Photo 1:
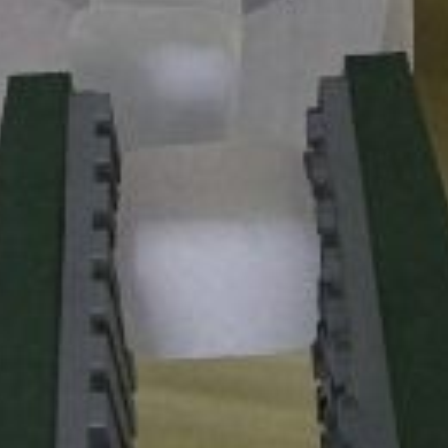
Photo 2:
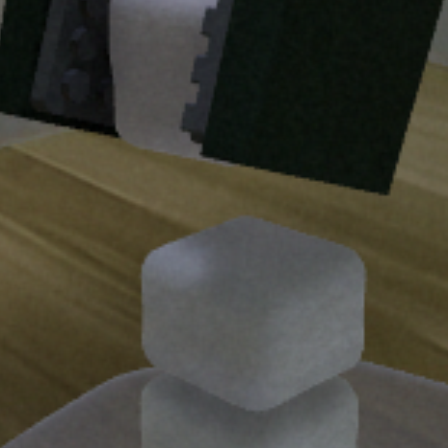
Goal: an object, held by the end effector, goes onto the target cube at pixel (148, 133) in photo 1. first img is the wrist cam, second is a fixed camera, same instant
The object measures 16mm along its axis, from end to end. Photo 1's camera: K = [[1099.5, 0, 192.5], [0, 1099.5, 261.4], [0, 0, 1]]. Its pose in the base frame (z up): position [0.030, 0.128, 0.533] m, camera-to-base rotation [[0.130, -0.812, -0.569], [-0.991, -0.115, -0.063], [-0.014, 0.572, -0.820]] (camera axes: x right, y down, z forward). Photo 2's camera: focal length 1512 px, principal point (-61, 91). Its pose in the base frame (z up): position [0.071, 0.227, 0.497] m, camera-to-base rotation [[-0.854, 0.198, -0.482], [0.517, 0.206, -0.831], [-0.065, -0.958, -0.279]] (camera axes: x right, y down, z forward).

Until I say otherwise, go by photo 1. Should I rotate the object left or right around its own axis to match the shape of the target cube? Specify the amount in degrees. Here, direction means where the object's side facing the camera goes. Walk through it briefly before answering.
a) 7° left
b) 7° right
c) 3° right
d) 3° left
Across its leading end, its midline runs from (126, 202) to (302, 189)
Matched to the target cube, that would run from (125, 193) to (302, 199)
So it's rolled about 7° left
=> b
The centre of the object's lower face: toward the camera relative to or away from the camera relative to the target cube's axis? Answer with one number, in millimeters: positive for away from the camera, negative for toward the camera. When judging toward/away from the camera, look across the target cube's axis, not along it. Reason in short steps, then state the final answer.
Photo 1: leading end at (214, 196), target cube at (148, 133)
Photo 2: leading end at (212, 145), target cube at (251, 246)
Let g be the gap along the axis, d the offset away from photo 1's camera, and s the offset to the right in photo 1
s ≈ 6.2 mm
In photo 1 it looks 4.9 mm out along the axis: 0.48 g + 0.88 d - 0.06 s = 4.9
In photo 2 it looks 9.7 mm out along the axis: 0.92 g + 0.28 d + 0.26 s = 9.7
Solving: g = 8.4 mm, d = 1.4 mm
=> 1.4
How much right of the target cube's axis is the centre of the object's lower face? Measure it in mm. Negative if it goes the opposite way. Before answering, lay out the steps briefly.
Leading end at (214, 196), target cube at (148, 133)
Gap along the axis ≈ 8.3 mm
Pushed straight on, it lands at (214, 150)
Its miss has a component of 66.2 px right
Scale that way ≈ 10.64 px/mm
Offset = 66.2 / 10.64 = 6.2 mm
=> 6.2
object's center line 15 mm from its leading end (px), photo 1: (218, 295)
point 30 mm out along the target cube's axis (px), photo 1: (128, 334)
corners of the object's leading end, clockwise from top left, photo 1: (118, 141), (300, 127), (304, 247), (133, 259)
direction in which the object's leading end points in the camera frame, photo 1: [-0.01, -0.56, 0.83]
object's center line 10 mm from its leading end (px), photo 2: (208, 45)
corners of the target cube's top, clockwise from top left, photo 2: (137, 246), (247, 206), (368, 245), (256, 292)
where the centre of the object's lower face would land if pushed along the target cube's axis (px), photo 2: (214, 225)
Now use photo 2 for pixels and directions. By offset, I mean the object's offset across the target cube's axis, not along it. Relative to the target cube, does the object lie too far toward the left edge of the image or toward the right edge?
It lies too far toward the left edge.
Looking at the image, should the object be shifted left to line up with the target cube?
No
